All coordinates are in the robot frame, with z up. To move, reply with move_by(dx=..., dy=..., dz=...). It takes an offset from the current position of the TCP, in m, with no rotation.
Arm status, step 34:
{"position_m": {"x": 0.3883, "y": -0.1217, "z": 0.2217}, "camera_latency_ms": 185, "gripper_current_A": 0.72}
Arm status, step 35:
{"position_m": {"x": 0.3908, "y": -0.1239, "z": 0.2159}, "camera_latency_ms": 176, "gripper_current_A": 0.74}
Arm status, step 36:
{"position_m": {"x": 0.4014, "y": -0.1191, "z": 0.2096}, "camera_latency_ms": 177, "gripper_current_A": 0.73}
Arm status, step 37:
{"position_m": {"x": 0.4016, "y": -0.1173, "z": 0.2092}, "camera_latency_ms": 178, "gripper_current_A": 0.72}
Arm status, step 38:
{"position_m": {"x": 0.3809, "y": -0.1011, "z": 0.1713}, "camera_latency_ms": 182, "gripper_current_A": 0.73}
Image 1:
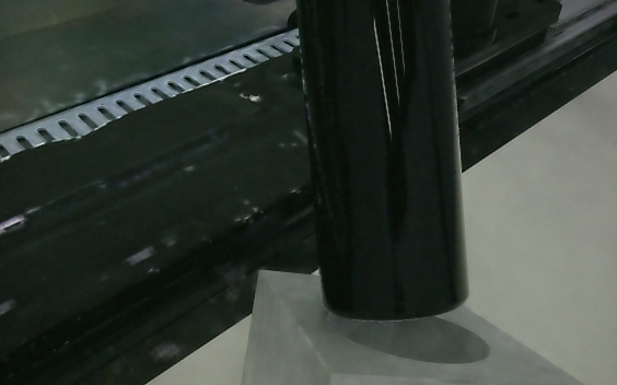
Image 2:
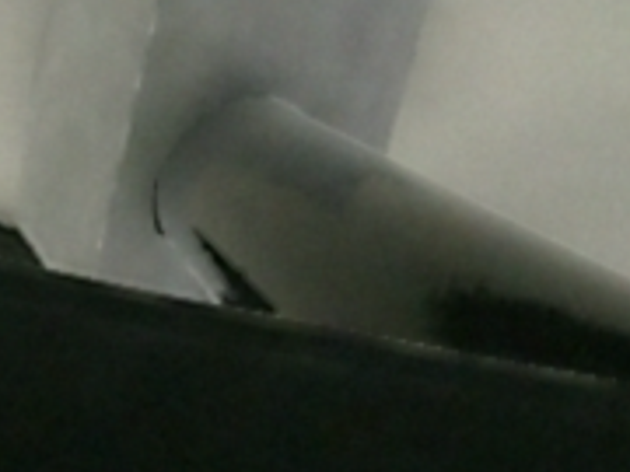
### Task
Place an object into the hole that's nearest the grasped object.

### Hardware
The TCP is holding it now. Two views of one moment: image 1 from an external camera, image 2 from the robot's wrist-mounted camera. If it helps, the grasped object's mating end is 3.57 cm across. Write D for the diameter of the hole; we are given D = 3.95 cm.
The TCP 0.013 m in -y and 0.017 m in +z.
move_by(dx=0.0000, dy=-0.0130, dz=0.0170)
